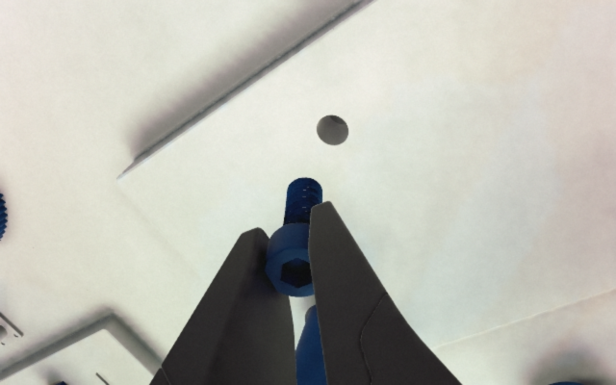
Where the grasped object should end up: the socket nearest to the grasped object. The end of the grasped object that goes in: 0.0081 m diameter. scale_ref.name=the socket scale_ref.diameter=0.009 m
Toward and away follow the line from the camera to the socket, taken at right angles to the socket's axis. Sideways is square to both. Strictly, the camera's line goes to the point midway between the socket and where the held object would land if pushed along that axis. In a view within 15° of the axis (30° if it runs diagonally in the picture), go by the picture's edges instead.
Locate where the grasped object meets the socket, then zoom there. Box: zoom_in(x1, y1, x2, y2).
zoom_in(200, 80, 410, 290)
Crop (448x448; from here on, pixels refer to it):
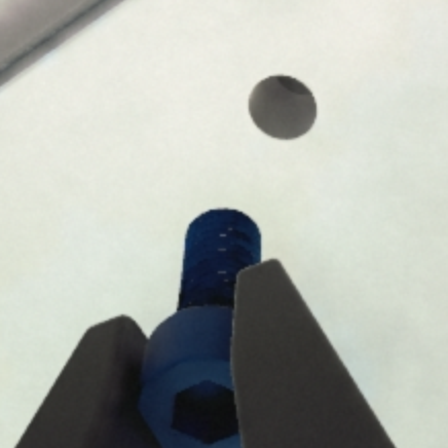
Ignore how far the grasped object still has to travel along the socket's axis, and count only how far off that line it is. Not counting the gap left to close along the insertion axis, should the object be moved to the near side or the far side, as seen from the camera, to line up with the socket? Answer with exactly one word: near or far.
far
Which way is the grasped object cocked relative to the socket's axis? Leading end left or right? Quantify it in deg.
11 degrees left
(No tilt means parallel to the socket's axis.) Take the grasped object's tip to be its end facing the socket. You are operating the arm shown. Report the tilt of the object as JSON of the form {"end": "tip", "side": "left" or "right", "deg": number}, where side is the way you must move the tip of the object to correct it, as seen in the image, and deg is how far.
{"end": "tip", "side": "right", "deg": 11}
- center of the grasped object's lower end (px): (223, 237)
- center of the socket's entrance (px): (282, 107)
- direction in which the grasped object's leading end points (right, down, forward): [0.05, -0.55, 0.83]
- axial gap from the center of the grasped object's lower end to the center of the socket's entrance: 35 mm
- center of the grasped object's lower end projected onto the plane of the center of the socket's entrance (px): (292, 98)
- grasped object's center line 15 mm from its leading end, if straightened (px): (184, 315)
